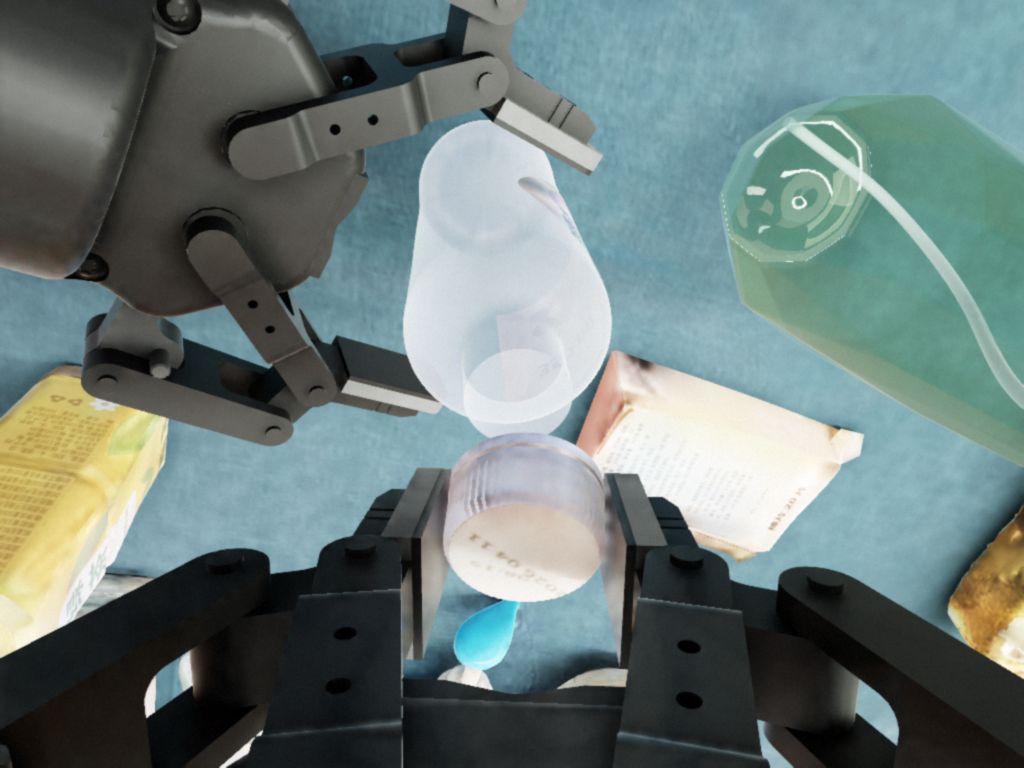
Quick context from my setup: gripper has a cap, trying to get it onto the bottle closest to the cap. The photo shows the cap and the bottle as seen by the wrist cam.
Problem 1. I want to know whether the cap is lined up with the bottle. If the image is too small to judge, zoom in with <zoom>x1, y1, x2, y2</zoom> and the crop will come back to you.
<zoom>370, 280, 740, 650</zoom>
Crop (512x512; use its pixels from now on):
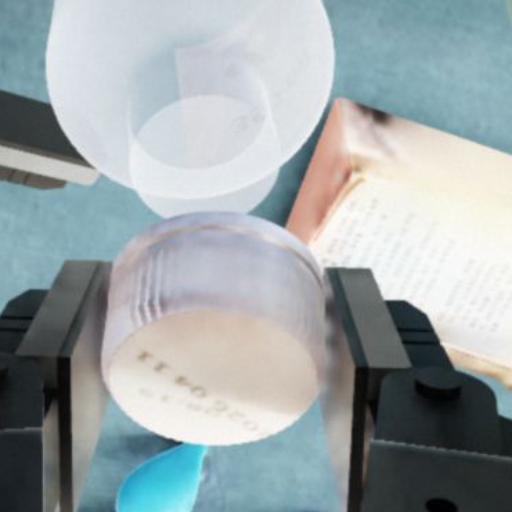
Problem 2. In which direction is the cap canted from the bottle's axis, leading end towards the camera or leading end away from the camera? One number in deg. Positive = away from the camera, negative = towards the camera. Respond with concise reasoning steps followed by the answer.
Leading end at x=216, y=289
10 mm back along its center line: x=215, y=339
If it were straight, that would be at x=223, y=332
The difference has a component of 6.7 px away from the camera
At about 5.28 px/mm, that's 6.7 / 5.28 = 1.3 mm
Its tail end leans asin(1.3 / 10) = 7° that way, so its leading end points towards the camera
So: -7
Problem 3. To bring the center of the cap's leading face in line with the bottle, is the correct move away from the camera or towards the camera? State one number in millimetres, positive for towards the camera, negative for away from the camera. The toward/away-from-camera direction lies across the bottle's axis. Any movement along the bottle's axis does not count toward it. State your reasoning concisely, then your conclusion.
Leading end at x=216, y=289, bottle at x=205, y=163
Gap along the axis ≈ 18.6 mm
Pushed straight on, it lands at x=204, y=222
Its miss has a component of 58.7 px away from the camera
Scale that way ≈ 5.02 px/mm
Offset = 58.7 / 5.02 = 11.7 mm
So: 11.7
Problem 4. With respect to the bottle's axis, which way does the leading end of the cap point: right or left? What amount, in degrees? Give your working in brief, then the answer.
Leading end at x=216, y=289
10 mm back along its center line: x=215, y=339
If it were straight, that would be at x=223, y=332
The difference has a component of 9.9 px left
At about 6.85 px/mm, that's 9.9 / 6.85 = 1.4 mm
Its tail end leans asin(1.4 / 10) = 8° that way, so its leading end points right
So: 8° right
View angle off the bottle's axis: 31°
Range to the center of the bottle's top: 16.3 cm
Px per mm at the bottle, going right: 6.1
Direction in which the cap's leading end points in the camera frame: [0.04, -0.61, 0.79]
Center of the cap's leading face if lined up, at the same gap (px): x=217, y=226
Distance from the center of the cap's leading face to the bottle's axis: 11.8 mm
